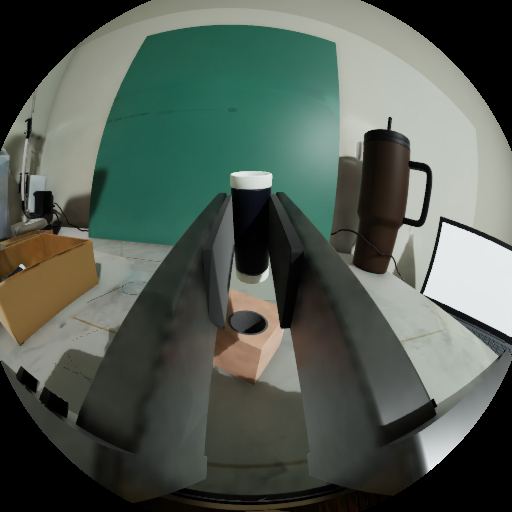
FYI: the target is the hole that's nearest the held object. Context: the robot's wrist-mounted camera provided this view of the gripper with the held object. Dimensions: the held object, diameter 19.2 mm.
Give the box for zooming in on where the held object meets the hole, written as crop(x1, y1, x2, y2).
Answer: crop(120, 120, 350, 350)
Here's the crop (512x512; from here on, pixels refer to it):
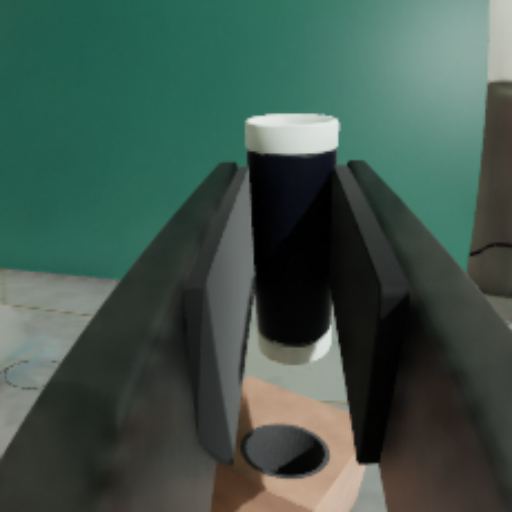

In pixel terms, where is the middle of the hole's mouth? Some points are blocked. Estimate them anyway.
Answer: x=285, y=449

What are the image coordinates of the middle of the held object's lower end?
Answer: x=294, y=342

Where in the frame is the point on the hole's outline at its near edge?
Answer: x=282, y=475

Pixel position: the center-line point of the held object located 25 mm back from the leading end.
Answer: x=293, y=257

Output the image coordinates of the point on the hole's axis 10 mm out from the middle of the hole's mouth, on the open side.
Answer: x=289, y=418

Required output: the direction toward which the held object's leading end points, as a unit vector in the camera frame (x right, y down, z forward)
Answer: [0.00, 0.85, 0.53]

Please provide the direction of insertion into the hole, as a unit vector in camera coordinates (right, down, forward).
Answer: [-0.13, 0.94, 0.31]

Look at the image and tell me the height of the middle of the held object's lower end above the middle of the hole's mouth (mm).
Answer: 25

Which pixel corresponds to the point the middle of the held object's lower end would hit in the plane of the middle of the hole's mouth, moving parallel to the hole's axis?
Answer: x=284, y=419

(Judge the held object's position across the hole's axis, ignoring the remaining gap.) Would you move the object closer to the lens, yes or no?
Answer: Yes

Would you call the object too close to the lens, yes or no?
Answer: No

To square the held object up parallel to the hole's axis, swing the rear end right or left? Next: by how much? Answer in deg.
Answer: 6.4 degrees right

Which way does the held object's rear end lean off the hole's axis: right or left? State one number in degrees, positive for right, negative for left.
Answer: -6.4

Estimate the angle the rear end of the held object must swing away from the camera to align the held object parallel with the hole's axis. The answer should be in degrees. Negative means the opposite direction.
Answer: +14.4

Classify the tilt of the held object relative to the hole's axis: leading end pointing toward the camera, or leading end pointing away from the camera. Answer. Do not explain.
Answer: Away

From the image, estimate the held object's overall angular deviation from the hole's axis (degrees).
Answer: 15.7
